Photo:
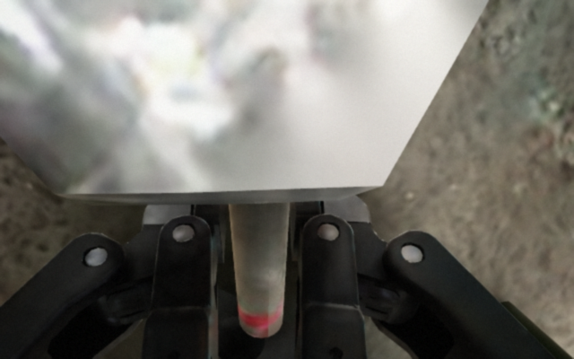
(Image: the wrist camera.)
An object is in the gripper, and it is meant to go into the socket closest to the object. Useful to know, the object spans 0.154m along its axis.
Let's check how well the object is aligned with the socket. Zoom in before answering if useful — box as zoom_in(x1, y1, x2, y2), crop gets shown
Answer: zoom_in(160, 179, 340, 359)
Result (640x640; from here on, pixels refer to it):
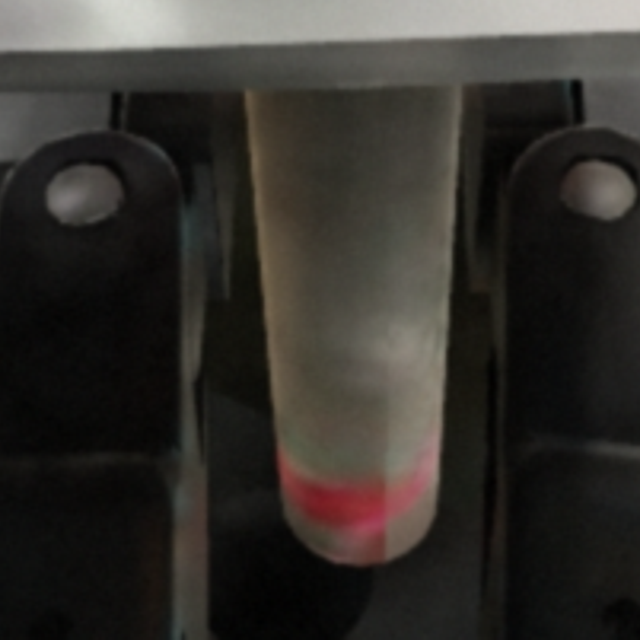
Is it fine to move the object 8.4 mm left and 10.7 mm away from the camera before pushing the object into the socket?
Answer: Not yet. That move goes the wrong way. Tilt the object's tail end 6 degrees right, pivoting on its leading end. Shift the object 8.4 mm left and 10.7 mm toward the camera. Then push it straight in.
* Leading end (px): (359, 496)
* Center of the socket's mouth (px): (279, 570)
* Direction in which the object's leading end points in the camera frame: [-0.02, 0.74, 0.68]
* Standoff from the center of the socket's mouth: 1.0 mm
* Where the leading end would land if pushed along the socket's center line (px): (358, 500)
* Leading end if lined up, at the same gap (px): (279, 566)
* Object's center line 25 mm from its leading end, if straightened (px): (379, 375)
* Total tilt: 6 degrees
